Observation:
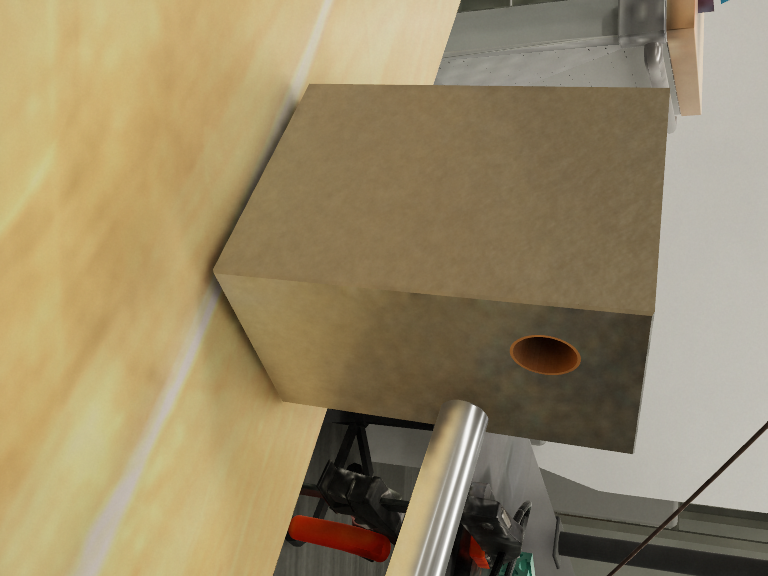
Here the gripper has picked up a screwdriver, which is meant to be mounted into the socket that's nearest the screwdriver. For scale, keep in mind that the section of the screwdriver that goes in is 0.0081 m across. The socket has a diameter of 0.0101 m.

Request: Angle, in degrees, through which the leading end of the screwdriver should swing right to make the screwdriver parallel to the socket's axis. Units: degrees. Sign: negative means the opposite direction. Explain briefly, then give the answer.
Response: Leading end at [465, 411]
20 mm back along its center line: [430, 527]
If it were straight, that would be at [438, 528]
The difference has a component of 8.5 px left
At about 6.84 px/mm, that's 8.5 / 6.84 = 1.2 mm
Its back end leans asin(1.2 / 20) = 3° that way, so its leading end points right
=> -3
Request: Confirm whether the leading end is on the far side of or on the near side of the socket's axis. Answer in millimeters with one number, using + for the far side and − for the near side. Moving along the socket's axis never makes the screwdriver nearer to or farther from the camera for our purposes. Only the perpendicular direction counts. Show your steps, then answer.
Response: Leading end at [465, 411], socket at [544, 355]
Gap along the axis ≈ 8.8 mm
Pushed straight in, it lands at [475, 366]
Its miss has a component of 24.9 px to the far side
Scale that way ≈ 3.32 px/mm
Offset = 24.9 / 3.32 = 7.5 mm
=> 7.5
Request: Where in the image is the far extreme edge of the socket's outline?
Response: [540, 372]
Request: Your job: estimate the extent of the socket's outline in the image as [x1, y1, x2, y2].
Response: [512, 336, 577, 373]
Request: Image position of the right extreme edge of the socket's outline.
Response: [577, 362]
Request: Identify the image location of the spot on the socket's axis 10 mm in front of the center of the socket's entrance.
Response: [535, 409]
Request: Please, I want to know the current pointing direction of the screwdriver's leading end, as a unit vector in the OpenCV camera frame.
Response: [0.32, -0.76, 0.56]
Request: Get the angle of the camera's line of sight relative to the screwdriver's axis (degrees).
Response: 62 degrees
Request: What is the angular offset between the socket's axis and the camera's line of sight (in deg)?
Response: 56 degrees
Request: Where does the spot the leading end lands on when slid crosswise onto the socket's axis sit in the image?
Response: [536, 403]
